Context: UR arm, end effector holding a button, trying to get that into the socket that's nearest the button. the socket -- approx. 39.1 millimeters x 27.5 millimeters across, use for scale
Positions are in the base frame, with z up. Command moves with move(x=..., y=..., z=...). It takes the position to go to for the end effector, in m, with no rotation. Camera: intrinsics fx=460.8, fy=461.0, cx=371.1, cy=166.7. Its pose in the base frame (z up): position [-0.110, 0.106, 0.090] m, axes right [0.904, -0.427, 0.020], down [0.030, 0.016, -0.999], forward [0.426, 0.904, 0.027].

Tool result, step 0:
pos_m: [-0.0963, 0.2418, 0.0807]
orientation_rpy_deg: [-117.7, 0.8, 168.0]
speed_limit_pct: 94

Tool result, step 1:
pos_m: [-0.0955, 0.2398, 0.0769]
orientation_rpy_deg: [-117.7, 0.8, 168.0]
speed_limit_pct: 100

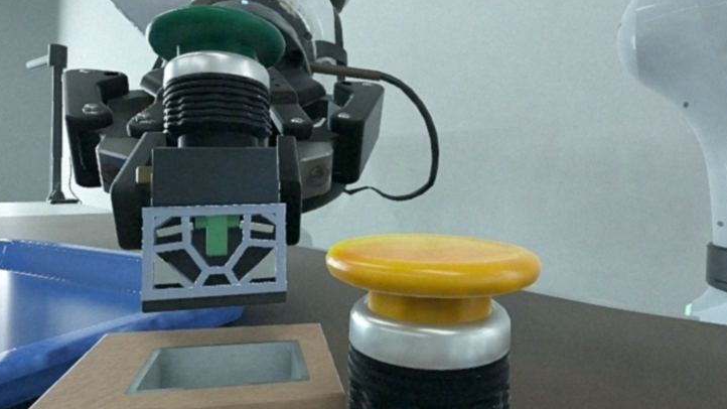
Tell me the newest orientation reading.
[-117.7, 0.8, 168.0]
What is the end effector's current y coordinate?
0.2398 m
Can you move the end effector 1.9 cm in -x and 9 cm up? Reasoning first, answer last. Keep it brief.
Now at [-0.0955, 0.2398, 0.0769]
Move by [-0.0190, 0.0000, 0.0900]
x: -0.0955 - 0.0190 = -0.1145
y: 0.2398 + 0.0000 = 0.2398
z: 0.0769 + 0.0900 = 0.1669
Answer: move(x=-0.1145, y=0.2398, z=0.1669)
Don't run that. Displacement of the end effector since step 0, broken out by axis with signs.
[0.0008, -0.0020, -0.0038]
